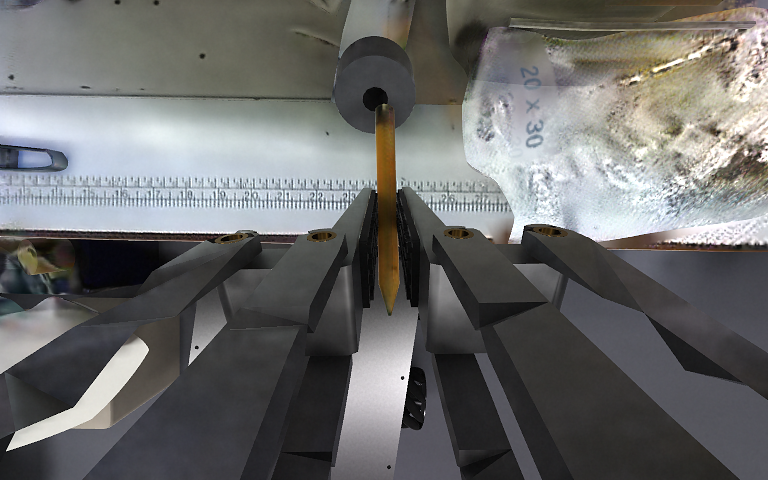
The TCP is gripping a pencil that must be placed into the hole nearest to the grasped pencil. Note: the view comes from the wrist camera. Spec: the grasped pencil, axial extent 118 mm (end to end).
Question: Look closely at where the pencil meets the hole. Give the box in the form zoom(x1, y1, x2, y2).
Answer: zoom(330, 60, 450, 180)
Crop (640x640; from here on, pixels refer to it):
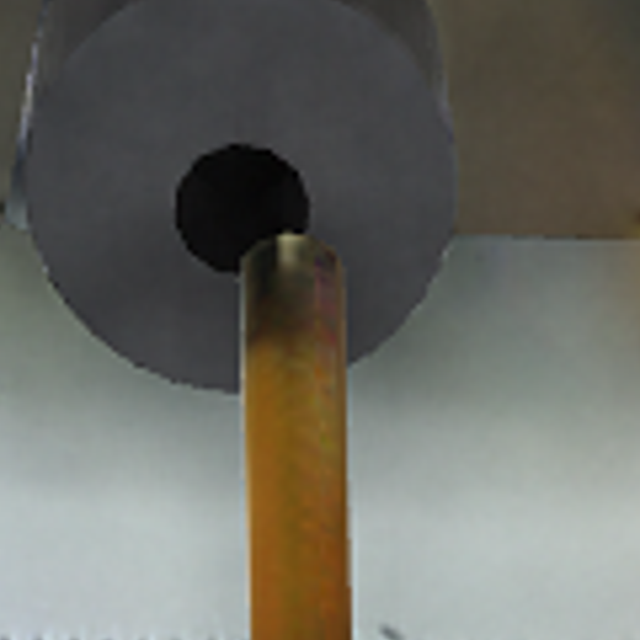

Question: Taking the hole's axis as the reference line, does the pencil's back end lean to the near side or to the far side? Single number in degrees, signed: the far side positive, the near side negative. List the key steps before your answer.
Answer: If it were straight, the pencil would be seen about 34° from end-on
It's seen about 49° from end-on
Its back end leans 49 - 34 = 15° to the far side, so its leading end points to the near side
Answer: +15
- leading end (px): [290, 263]
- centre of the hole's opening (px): [242, 212]
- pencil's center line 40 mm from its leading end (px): [299, 587]
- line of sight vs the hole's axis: 32°
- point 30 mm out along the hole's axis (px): [244, 387]
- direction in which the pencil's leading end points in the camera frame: [-0.02, -0.97, 0.23]
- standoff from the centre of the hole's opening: 8.7 mm
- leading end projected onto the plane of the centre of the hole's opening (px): [289, 216]
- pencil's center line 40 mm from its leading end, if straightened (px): [300, 519]
